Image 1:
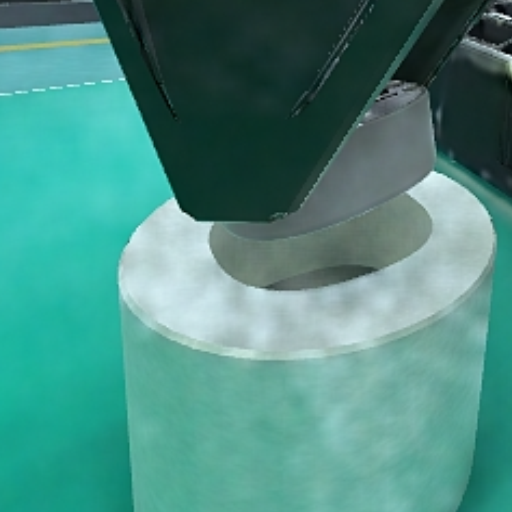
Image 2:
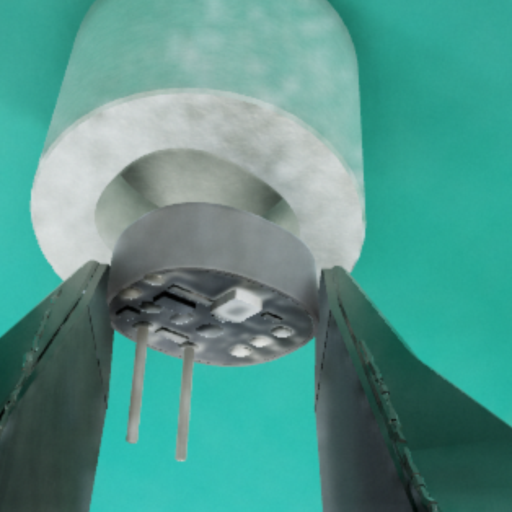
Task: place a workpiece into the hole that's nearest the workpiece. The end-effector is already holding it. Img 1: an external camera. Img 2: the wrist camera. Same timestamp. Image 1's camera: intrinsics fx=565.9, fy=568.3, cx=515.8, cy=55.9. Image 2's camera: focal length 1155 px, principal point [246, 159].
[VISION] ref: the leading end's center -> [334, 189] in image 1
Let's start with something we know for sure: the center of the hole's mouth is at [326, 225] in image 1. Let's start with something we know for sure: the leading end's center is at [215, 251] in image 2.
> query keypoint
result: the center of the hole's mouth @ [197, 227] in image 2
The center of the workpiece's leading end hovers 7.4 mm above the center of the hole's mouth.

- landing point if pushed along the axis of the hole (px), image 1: [332, 240]
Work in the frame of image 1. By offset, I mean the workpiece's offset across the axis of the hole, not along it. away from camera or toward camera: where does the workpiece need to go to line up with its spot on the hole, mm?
away from camera, 3.9 mm
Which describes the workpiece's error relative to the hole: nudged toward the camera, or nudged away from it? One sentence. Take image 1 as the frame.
It's nudged toward the camera.
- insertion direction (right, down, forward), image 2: [0.05, -0.63, 0.78]
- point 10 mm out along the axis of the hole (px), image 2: [191, 277]
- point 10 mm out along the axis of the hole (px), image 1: [328, 157]
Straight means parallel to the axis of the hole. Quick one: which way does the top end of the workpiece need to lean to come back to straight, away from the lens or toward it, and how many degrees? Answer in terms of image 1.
Toward the lens, 7°
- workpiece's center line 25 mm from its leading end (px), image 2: [204, 429]
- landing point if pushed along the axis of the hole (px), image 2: [219, 215]
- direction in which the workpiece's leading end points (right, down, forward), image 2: [0.04, -0.82, 0.57]
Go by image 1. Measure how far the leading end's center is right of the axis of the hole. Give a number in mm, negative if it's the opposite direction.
0.8
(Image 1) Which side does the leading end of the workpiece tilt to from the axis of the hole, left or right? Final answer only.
right
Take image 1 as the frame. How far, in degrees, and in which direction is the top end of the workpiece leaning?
14° to the left
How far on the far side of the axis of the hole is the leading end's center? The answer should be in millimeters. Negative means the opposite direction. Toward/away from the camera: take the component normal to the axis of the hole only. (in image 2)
-2.7
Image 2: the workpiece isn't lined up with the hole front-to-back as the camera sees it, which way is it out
forward, toward the camera
